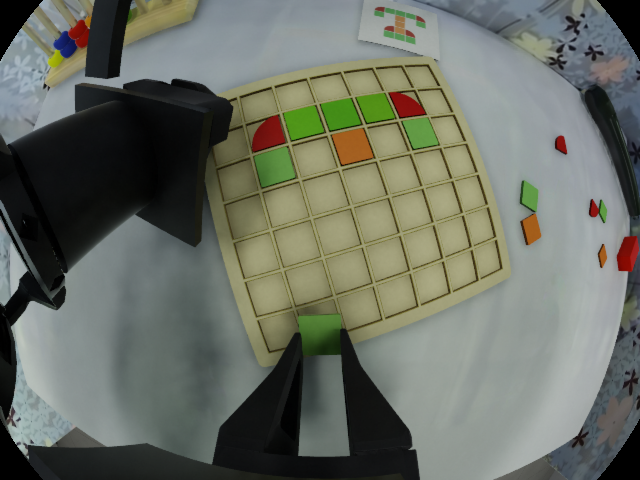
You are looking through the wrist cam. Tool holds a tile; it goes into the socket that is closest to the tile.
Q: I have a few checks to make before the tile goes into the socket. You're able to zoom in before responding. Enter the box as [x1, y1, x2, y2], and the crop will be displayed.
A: [260, 270, 360, 370]
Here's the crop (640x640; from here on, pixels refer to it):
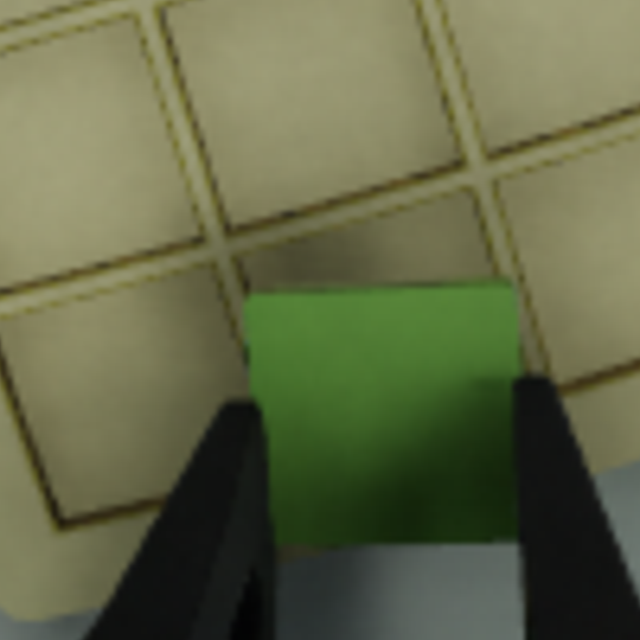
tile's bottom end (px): [391, 409]
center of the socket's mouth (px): [386, 333]
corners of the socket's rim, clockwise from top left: [235, 257], [471, 189], [535, 402], [304, 469]
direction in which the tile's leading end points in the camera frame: [0.14, 0.10, 0.99]
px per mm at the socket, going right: 9.2
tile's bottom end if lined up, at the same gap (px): [398, 414]
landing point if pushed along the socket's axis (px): [381, 329]
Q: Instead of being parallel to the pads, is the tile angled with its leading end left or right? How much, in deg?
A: Can't tell exactly from this view: probably between 18° left and 18° right. I'd look again from closer, or from another side.
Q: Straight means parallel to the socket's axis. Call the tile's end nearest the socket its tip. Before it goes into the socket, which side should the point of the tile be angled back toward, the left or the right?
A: It should be angled back toward the left.
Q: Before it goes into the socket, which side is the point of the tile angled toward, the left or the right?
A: It's angled toward the right.
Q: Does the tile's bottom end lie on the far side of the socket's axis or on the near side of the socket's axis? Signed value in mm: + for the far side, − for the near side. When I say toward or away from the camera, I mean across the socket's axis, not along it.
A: -0.5
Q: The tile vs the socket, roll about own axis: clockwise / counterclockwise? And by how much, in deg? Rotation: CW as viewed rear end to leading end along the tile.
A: clockwise, 12°
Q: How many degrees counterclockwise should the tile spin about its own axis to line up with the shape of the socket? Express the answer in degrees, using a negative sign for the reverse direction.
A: +12
